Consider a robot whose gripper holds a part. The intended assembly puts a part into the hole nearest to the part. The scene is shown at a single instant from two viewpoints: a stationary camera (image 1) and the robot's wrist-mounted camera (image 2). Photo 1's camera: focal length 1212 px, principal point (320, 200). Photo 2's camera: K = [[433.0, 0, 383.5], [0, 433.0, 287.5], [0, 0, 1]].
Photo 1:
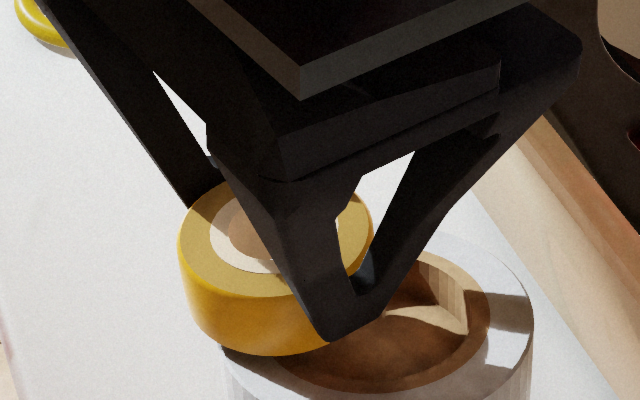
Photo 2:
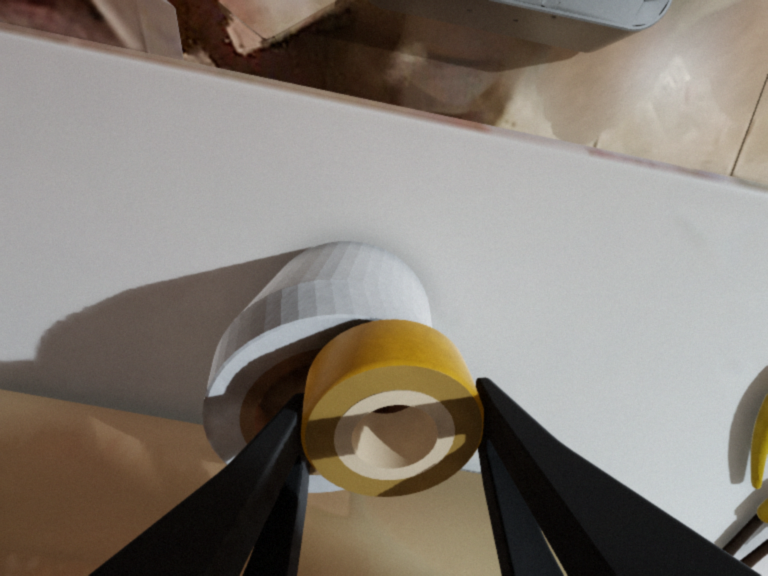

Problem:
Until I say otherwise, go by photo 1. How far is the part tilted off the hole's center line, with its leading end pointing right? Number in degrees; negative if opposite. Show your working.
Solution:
Leading end at (281, 288)
10 mm back along its center line: (277, 256)
If it were straight, that would be at (278, 252)
The difference has a component of 0.6 px left
At about 4.51 px/mm, that's 0.6 / 4.51 = 0.1 mm
Its back end leans asin(0.1 / 10) = 1° that way, so its leading end points right
Answer: 1
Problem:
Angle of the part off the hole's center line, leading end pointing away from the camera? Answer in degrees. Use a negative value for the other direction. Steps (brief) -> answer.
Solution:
If it were straight, the part would be seen about 52° from end-on
It's seen about 45° from end-on
Its back end leans 52 - 45 = 7° toward the camera, so its leading end points away from the camera
Answer: 7
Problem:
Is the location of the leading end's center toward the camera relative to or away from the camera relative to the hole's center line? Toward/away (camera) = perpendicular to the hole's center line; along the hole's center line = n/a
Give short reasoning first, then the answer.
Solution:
Photo 1: leading end at (281, 288), hole at (373, 313)
Photo 2: leading end at (387, 385), hole at (333, 417)
Let g be the gap along the axis, d the offset away from photo 1's camera, and s the offset to the right in photo 1
s ≈ -20.3 mm
In photo 1 it looks 6.5 mm out along the axis: 0.77 g + 0.64 d + 0.03 s = 6.5
In photo 2 it looks 15.1 mm across the axis (right is positive): 0.85 d - 0.53 s = 15.1
Solving: g = 5.0 mm, d = 5.1 mm
Answer: away
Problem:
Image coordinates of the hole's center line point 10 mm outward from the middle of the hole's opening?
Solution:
(372, 278)
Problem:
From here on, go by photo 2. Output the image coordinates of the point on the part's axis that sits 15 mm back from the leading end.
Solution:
(393, 426)
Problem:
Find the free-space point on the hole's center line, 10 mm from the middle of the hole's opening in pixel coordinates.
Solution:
(336, 445)
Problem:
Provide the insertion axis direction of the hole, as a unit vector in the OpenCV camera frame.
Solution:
[-0.18, -0.51, 0.84]
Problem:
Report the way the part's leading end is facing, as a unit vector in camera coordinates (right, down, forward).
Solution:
[-0.09, -0.45, 0.89]
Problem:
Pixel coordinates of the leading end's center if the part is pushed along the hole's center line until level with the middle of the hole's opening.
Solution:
(384, 372)
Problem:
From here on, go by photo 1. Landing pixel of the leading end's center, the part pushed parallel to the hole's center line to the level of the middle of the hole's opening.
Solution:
(283, 305)
